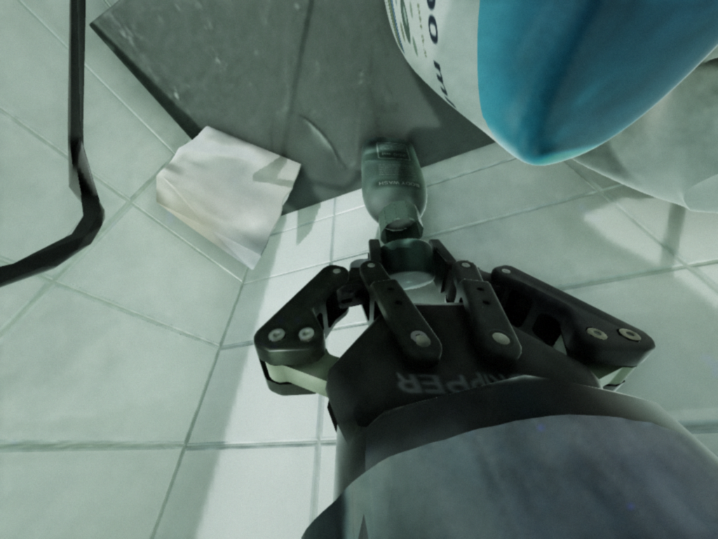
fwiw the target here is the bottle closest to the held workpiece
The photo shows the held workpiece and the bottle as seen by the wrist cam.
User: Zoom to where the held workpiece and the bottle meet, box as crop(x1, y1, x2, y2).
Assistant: crop(340, 160, 460, 280)
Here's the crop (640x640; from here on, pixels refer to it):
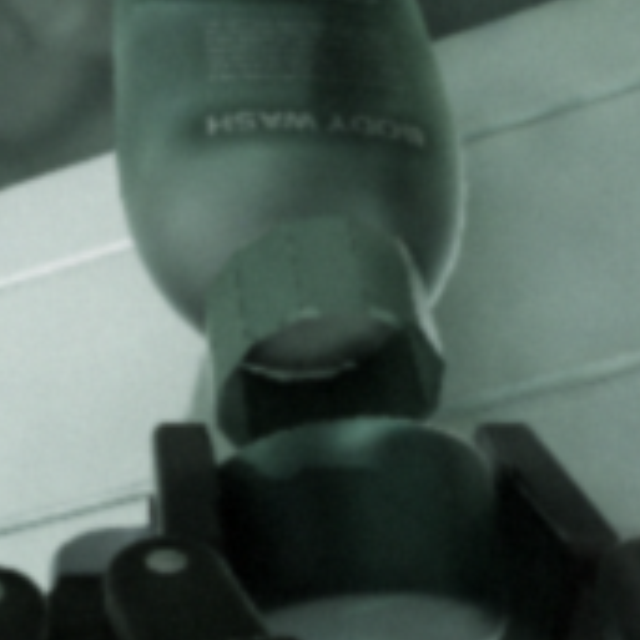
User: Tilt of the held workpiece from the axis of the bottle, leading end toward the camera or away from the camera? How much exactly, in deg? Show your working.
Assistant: Leading end at (342, 483)
20 mm back along its center line: (356, 622)
If it were straight, that would be at (365, 604)
The difference has a component of 19.1 px away from the camera
At about 4.67 px/mm, that's 19.1 / 4.67 = 4.1 mm
Its back end leans asin(4.1 / 20) = 12° that way, so its leading end points toward the camera
Answer: toward, 12 degrees
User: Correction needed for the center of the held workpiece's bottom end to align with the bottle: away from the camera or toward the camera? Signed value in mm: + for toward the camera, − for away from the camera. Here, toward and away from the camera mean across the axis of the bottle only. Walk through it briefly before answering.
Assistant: Leading end at (342, 483), bottle at (327, 395)
Gap along the axis ≈ 18.6 mm
Pushed straight on, it lands at (323, 387)
Its miss has a component of 9.0 px toward the camera
Scale that way ≈ 5.05 px/mm
Offset = 9.0 / 5.05 = 1.8 mm
Answer: -1.8
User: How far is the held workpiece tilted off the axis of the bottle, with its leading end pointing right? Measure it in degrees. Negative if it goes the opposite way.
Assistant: 4
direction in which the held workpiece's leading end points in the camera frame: [0.00, -0.90, 0.43]
